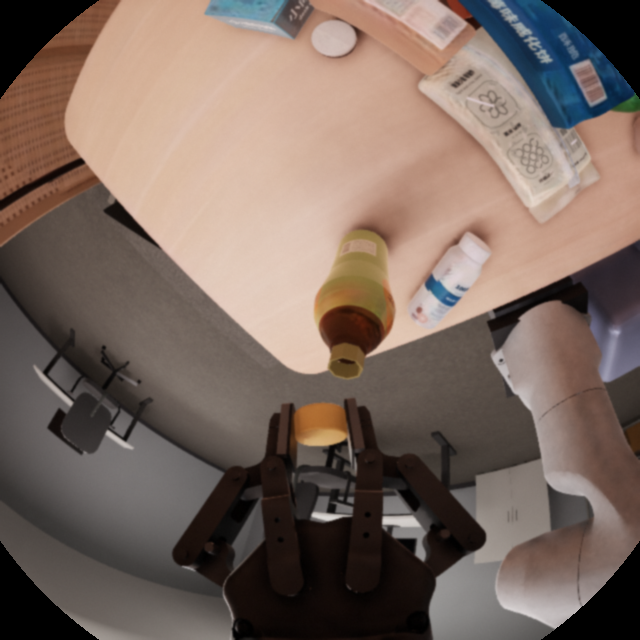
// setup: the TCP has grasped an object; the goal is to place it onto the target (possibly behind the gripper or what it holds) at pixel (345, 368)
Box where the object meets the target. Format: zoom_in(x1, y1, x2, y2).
zoom_in(250, 310, 420, 480)
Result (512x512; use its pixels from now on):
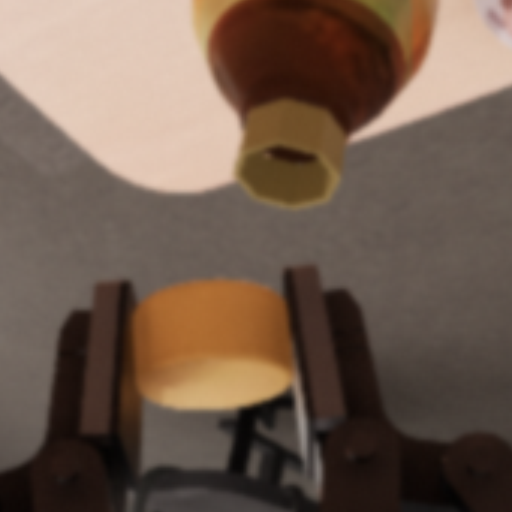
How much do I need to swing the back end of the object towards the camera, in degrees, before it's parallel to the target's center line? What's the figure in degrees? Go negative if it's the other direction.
1.3
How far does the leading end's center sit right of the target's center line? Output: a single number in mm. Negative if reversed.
-10.0
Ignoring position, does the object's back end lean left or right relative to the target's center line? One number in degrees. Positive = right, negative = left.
15.3
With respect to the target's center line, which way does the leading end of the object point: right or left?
left
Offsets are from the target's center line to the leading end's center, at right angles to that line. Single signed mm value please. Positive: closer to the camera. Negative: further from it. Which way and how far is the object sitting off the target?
3.5
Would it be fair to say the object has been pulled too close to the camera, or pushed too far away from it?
pulled
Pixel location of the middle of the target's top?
(286, 176)
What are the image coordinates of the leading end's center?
(210, 312)
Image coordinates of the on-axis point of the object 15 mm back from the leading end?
(215, 381)
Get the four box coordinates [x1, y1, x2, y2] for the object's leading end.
[132, 276, 287, 342]
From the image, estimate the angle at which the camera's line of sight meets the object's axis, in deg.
65.0°
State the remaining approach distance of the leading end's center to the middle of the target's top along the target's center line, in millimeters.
40.1 mm
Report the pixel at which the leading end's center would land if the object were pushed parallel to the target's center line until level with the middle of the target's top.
(245, 159)
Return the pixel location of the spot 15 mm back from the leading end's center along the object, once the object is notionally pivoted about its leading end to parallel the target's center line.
(194, 378)
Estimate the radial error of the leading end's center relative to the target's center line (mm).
10.6 mm
